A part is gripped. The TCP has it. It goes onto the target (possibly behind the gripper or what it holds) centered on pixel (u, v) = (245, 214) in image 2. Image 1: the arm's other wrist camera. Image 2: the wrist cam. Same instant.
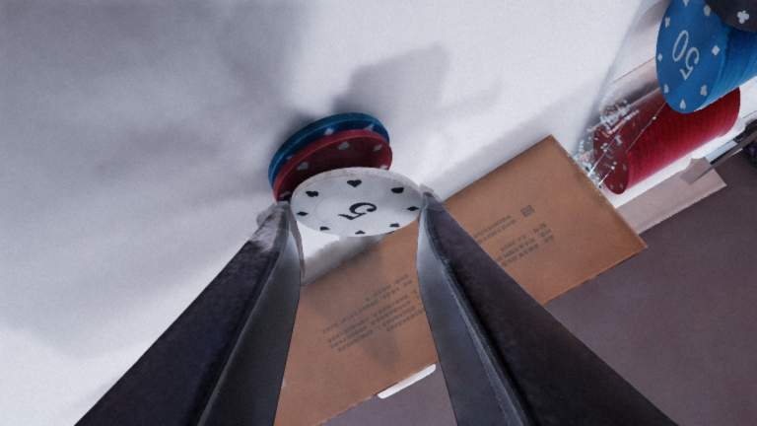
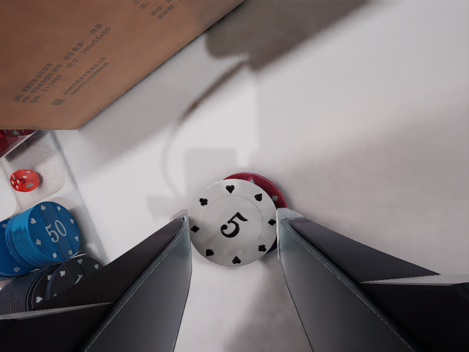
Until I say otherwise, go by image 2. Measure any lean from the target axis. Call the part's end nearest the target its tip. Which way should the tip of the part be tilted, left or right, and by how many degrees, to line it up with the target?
Right, 23 degrees
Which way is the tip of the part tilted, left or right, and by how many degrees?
Left, 23 degrees
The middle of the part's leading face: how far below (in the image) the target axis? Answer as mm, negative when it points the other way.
+0.7
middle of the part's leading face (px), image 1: [357, 202]
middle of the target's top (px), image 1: [337, 181]
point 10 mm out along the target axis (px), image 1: [350, 207]
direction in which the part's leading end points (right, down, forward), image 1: [-0.05, -0.90, 0.44]
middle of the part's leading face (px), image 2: [233, 222]
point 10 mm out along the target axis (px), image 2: [238, 221]
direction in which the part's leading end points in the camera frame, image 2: [-0.02, -0.18, 0.98]
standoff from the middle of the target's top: 9.8 mm
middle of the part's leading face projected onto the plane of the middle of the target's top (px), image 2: [241, 214]
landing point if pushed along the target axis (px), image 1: [344, 177]
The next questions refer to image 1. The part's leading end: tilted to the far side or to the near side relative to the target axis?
far side
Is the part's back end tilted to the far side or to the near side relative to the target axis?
near side
